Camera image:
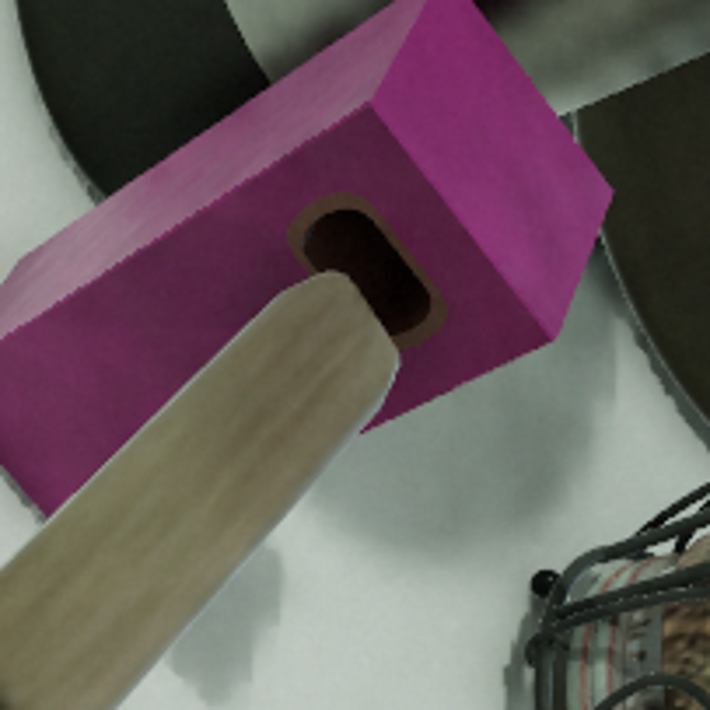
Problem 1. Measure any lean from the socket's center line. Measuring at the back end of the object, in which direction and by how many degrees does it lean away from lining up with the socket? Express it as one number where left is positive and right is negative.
+9°
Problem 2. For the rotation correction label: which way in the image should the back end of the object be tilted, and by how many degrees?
Right, 9°
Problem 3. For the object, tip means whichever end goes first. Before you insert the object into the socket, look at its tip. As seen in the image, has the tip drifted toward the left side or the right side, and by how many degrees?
The right side, 9 degrees
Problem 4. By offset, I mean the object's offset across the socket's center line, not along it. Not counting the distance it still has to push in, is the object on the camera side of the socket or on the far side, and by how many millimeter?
On the camera side, 2.7 mm.
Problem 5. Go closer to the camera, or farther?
Farther.
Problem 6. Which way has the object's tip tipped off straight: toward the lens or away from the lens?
Away from the lens, by 4°.
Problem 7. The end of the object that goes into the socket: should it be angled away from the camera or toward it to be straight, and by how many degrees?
Toward the camera, 4°
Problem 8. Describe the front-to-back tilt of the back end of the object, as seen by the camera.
Leaning toward the camera
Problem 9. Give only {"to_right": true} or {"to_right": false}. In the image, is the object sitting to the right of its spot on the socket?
{"to_right": true}
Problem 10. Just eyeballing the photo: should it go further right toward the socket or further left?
It should go further left.
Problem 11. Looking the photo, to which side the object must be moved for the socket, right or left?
Left
